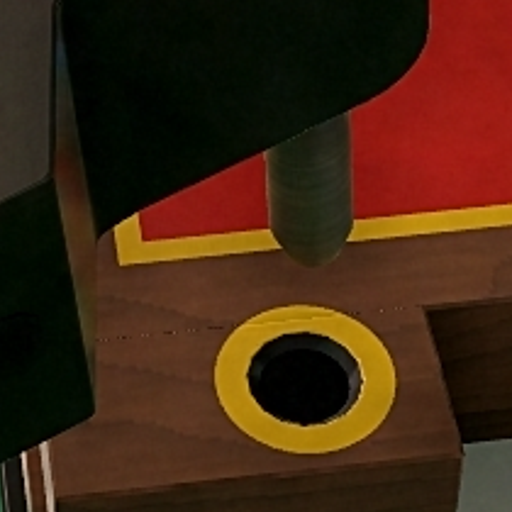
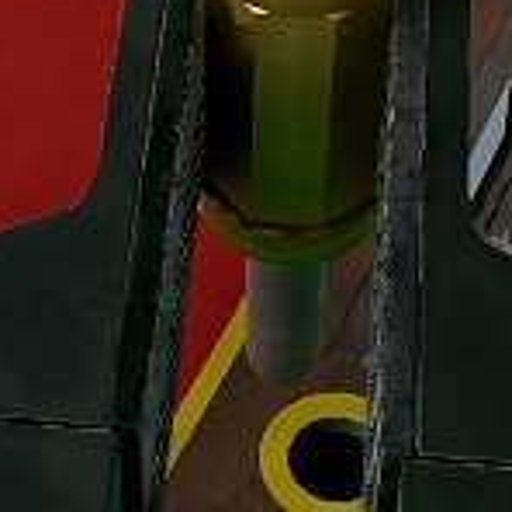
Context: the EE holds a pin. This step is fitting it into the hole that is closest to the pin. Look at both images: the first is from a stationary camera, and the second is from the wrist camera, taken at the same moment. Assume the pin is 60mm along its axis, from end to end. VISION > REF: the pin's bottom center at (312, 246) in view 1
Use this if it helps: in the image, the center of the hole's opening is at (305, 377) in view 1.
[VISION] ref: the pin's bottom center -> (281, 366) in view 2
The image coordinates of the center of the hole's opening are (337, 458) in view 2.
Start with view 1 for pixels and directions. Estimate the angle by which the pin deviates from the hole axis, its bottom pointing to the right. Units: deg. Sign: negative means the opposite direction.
4

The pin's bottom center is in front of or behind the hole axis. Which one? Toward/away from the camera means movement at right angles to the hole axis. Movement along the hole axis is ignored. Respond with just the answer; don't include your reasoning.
Behind

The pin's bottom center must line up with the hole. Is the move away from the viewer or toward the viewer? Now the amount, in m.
Toward, 0.0060 m

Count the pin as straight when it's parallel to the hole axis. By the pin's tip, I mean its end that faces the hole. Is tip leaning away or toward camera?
away
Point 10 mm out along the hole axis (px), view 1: (310, 289)
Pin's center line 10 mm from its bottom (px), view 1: (308, 158)
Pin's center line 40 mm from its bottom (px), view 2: (297, 45)
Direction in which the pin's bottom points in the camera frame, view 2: [-0.02, 0.68, 0.73]
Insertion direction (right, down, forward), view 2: [-0.02, 0.74, 0.67]
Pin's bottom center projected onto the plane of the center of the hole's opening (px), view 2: (279, 420)
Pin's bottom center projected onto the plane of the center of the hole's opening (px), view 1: (308, 310)

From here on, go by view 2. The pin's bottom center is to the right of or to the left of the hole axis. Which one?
Left

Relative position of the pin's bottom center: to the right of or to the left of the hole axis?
Left
